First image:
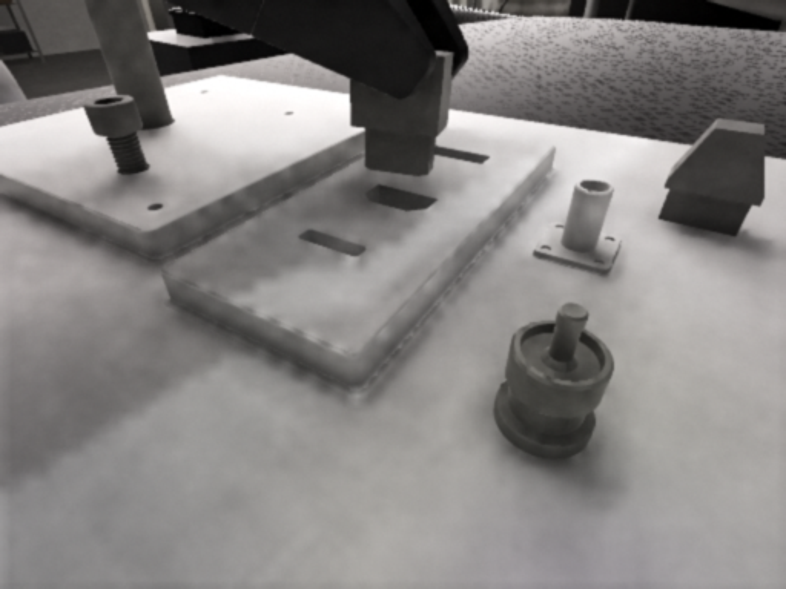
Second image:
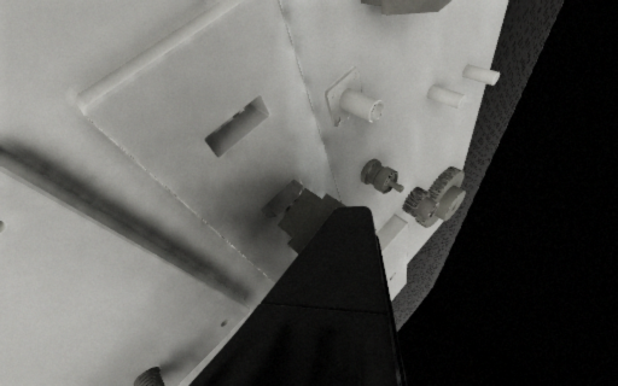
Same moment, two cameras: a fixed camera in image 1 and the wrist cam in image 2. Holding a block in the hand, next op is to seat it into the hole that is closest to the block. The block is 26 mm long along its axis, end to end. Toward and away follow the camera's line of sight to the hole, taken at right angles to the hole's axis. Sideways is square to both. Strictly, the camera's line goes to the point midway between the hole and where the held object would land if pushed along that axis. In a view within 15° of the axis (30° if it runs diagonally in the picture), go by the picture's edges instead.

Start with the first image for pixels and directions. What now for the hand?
Tilt the block's tail end 3° left and 4° toward the camera, pivoting on its leading end. Then push it straight in.
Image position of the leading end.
[397, 168]
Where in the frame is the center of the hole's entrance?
[397, 198]
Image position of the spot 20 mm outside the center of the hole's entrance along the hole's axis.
[397, 119]
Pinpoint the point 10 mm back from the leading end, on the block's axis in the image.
[400, 127]
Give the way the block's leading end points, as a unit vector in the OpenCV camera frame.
[-0.04, 0.84, 0.55]
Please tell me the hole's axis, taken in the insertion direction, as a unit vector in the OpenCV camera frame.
[0.01, 0.80, 0.60]
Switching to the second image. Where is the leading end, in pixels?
[297, 210]
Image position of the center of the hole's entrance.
[284, 199]
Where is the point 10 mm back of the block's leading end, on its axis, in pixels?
[315, 224]
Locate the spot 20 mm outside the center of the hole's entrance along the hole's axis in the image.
[320, 229]
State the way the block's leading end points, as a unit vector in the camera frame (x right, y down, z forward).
[-0.65, -0.44, 0.62]
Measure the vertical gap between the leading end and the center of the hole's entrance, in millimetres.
8
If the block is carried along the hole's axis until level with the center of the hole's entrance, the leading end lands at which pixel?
[283, 199]
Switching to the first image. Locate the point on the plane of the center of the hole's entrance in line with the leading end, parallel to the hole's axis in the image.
[397, 197]
